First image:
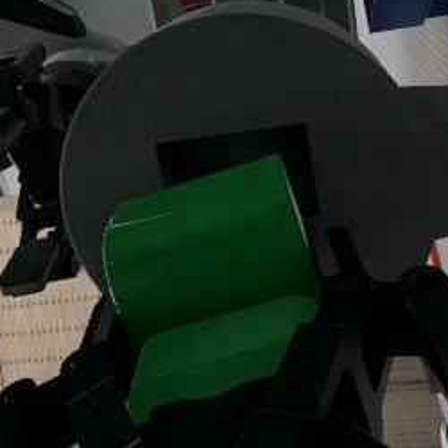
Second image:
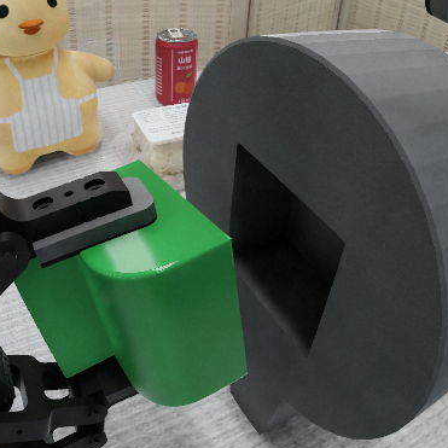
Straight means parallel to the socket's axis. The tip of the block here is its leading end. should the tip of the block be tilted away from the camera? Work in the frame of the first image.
no
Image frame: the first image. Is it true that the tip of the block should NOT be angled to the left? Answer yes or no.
yes
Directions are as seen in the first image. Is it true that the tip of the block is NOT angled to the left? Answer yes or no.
no
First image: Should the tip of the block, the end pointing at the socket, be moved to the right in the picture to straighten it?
Yes
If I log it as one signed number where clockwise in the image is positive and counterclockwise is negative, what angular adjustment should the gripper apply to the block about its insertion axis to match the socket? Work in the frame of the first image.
9.0°
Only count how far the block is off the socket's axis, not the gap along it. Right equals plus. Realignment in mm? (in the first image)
2.3 mm
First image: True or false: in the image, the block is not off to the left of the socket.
False
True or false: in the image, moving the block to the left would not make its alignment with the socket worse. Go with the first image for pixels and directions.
False
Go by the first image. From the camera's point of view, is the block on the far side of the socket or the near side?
The far side
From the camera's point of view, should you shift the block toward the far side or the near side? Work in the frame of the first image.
The near side
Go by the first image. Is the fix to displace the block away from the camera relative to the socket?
No
